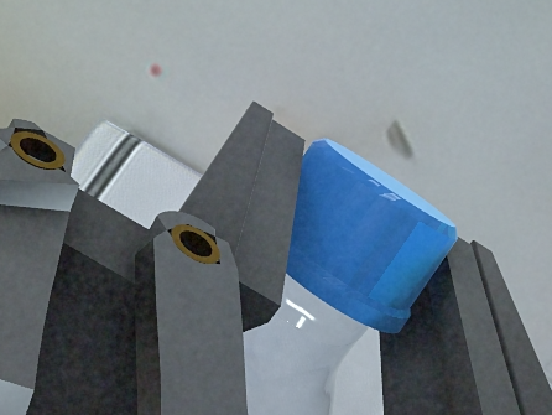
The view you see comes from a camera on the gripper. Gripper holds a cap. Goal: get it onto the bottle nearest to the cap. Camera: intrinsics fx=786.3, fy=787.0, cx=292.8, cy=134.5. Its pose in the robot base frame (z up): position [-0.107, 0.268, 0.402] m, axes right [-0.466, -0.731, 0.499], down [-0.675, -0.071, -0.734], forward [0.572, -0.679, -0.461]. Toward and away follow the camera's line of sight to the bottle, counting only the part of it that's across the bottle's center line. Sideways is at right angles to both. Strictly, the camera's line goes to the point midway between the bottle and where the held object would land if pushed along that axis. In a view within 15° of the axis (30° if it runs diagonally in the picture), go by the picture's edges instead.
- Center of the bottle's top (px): (314,285)
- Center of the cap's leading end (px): (325,276)
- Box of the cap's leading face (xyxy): [250, 223, 400, 334]
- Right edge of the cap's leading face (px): (400,329)
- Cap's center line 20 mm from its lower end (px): (386,185)
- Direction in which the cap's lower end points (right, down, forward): [-0.55, 0.83, 0.10]
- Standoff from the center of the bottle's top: 7 mm
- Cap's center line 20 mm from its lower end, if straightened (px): (386,199)
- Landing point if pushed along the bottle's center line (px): (306,299)

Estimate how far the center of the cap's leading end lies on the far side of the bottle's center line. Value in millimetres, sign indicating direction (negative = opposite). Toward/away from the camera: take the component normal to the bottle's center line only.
-5

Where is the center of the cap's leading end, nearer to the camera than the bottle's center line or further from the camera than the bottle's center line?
Nearer

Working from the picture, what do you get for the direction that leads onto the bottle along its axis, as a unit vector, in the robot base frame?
[0.00, 0.00, -1.00]

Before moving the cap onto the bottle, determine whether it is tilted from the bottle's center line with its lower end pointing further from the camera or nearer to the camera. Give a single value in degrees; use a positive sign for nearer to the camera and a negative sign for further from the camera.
22

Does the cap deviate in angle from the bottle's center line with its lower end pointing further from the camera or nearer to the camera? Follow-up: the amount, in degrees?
Nearer, 22 degrees

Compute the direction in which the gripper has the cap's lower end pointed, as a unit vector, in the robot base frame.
[-0.25, 0.28, -0.93]

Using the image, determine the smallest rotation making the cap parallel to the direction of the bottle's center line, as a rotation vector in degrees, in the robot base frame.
[-16, -15, 0]

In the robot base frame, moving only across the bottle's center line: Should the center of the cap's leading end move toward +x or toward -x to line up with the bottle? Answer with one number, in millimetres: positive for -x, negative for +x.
-3
